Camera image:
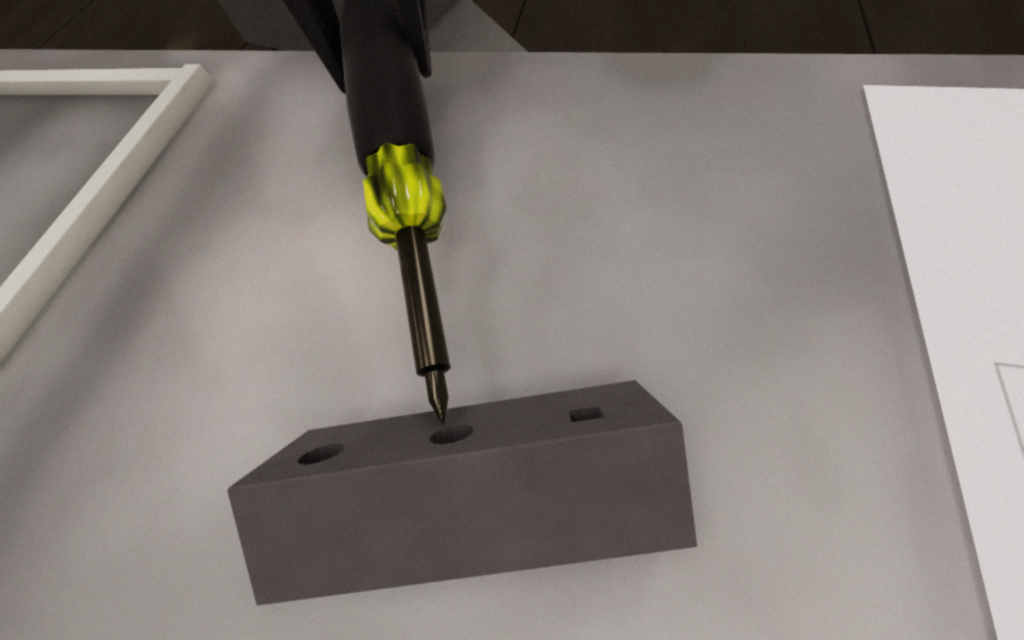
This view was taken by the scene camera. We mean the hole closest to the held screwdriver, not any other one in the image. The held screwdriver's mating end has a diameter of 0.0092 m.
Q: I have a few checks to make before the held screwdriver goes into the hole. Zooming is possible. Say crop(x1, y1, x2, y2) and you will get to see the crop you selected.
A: crop(310, 280, 500, 470)
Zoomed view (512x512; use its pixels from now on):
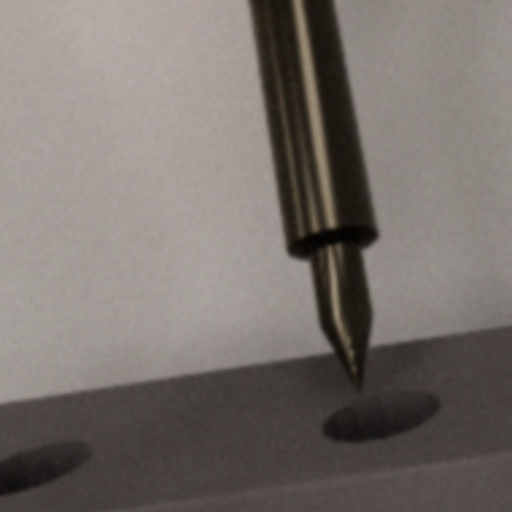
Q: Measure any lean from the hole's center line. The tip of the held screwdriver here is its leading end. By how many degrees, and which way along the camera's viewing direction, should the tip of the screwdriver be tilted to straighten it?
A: 30° away from the camera
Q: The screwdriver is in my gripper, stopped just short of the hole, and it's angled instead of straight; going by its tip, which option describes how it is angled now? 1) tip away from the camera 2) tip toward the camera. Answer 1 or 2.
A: 2
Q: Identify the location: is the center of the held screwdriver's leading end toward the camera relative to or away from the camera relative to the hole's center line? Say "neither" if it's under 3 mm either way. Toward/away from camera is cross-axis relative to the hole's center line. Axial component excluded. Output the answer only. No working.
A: away
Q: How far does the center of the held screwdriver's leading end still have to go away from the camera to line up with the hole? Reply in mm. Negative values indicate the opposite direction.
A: -5.2
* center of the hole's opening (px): (382, 415)
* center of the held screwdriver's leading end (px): (359, 394)
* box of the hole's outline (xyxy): [322, 391, 441, 442]
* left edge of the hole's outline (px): (321, 430)
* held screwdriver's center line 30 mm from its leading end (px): (310, 109)
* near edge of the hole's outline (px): (387, 437)
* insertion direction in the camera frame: [0.16, 0.98, 0.11]
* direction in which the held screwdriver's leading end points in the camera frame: [0.24, 0.88, -0.40]
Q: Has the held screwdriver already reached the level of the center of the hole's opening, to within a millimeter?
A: yes
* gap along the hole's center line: 0.5 mm
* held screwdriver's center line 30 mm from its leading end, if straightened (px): (299, 76)
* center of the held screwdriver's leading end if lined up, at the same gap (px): (381, 410)
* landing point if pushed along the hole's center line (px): (360, 399)
